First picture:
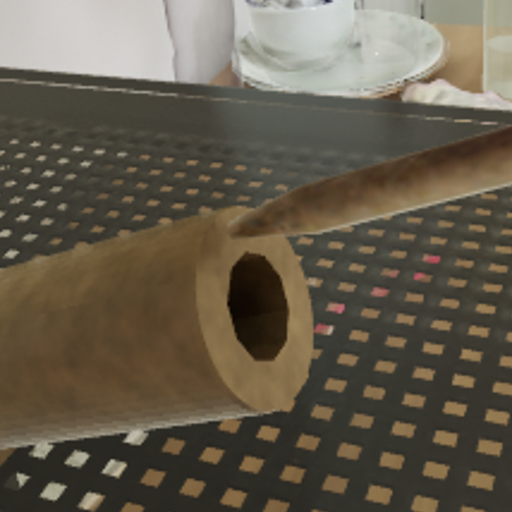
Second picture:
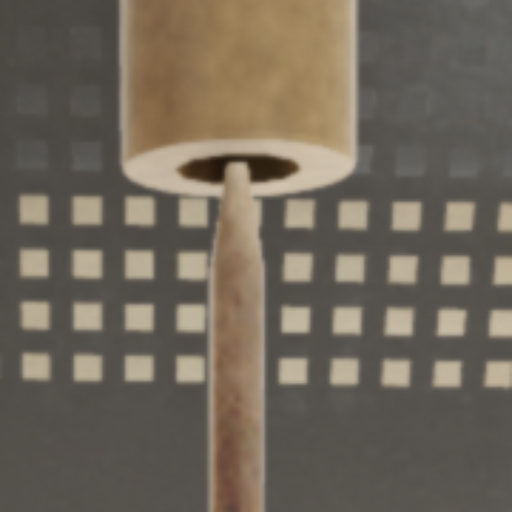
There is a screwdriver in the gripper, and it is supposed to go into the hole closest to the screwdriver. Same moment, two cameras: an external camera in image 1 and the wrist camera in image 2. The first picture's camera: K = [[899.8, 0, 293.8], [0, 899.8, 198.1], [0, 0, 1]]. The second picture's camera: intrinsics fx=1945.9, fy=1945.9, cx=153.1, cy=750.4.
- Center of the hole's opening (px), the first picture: (259, 306)
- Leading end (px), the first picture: (232, 230)
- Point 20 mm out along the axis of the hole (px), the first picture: (465, 264)
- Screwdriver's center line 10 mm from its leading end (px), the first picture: (331, 204)
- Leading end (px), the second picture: (237, 164)
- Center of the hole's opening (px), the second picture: (238, 169)
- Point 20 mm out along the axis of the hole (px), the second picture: (239, 416)
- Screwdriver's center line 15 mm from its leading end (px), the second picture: (235, 360)
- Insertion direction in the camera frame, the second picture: [0.00, -1.00, -0.05]
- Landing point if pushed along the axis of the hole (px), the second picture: (237, 142)
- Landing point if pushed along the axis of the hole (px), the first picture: (217, 234)
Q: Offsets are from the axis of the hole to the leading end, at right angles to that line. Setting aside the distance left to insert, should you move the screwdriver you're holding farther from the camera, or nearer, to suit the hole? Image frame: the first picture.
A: Farther
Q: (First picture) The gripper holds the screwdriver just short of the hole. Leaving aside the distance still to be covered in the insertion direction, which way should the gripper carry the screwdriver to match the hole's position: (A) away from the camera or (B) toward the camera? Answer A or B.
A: A
